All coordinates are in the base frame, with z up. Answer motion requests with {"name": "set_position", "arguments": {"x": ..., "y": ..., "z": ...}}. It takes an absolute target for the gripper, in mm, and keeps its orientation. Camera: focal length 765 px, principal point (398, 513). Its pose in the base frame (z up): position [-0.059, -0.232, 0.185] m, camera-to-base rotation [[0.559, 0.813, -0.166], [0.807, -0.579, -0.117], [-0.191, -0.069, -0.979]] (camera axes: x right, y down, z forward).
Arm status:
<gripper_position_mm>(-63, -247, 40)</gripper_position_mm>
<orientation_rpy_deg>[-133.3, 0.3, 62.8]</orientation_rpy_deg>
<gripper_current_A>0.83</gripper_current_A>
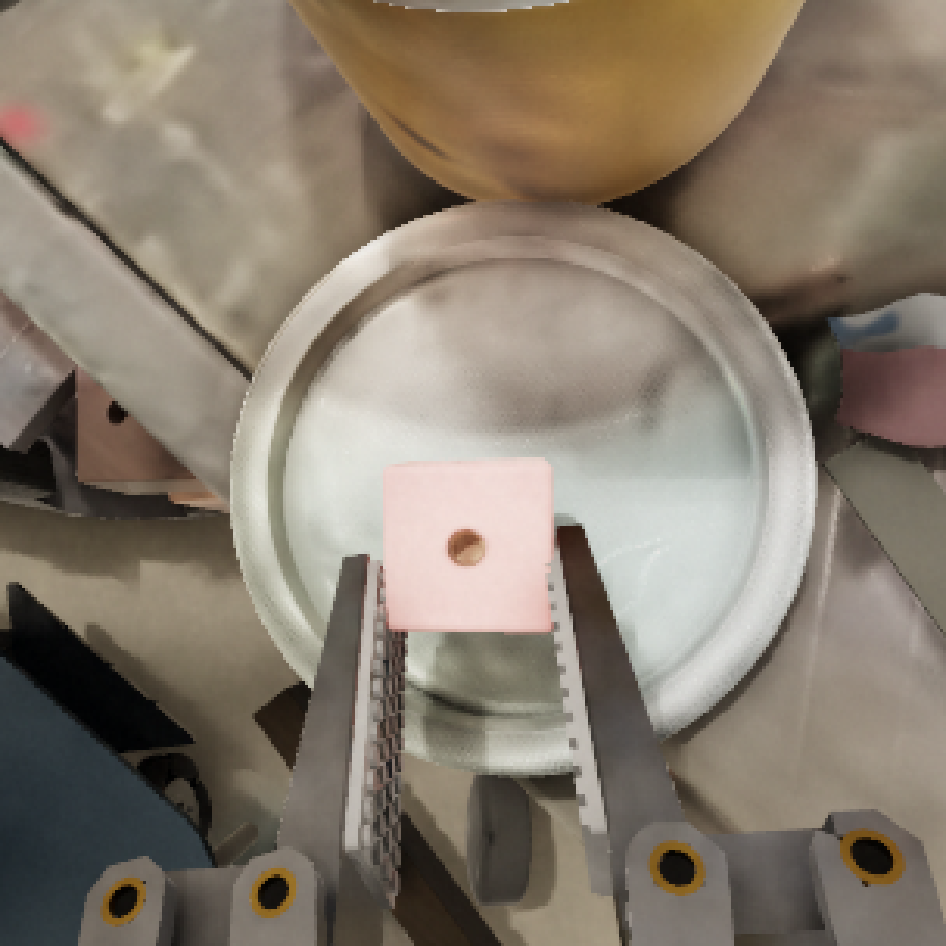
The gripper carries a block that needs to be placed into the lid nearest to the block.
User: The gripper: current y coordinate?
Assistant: -247 mm
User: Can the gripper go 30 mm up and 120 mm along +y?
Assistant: {"name": "set_position", "arguments": {"x": -63, "y": -127, "z": 70}}
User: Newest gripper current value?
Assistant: 0.83 A
